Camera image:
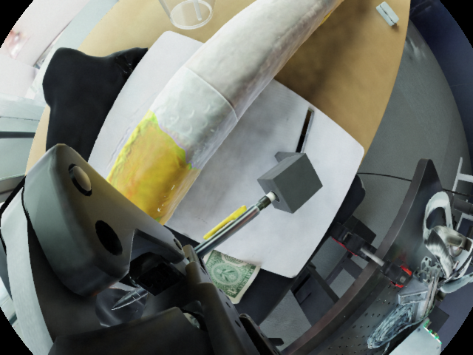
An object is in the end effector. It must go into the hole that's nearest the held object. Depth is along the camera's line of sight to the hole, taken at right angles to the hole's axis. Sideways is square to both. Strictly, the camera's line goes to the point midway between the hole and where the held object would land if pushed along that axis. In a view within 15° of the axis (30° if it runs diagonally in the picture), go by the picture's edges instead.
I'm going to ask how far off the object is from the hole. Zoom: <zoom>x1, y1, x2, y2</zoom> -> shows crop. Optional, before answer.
<zoom>200, 150, 300, 250</zoom>
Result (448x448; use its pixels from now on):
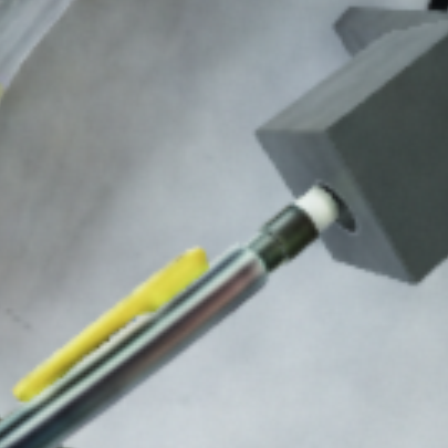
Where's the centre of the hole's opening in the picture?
(336, 208)
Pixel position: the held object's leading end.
(326, 201)
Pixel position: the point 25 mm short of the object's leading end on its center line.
(209, 296)
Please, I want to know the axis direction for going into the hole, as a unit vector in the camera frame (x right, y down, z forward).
[0.80, -0.56, 0.22]
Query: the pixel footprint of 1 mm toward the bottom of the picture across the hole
6.0
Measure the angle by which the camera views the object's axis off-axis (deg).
66°
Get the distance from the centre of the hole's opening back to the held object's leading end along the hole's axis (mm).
2 mm
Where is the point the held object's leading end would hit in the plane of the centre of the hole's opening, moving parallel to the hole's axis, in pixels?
(335, 194)
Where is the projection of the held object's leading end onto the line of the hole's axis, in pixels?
(328, 214)
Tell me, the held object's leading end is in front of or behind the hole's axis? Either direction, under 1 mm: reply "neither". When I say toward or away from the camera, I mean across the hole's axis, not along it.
In front
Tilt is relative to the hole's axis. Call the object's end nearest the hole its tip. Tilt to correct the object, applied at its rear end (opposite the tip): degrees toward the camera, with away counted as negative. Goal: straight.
-6°
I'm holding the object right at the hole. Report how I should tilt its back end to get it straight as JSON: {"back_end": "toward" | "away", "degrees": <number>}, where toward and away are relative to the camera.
{"back_end": "away", "degrees": 6}
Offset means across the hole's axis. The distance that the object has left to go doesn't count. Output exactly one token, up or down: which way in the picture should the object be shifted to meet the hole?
down
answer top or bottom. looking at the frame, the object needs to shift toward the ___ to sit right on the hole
bottom
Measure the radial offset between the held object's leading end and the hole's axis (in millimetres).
4 mm
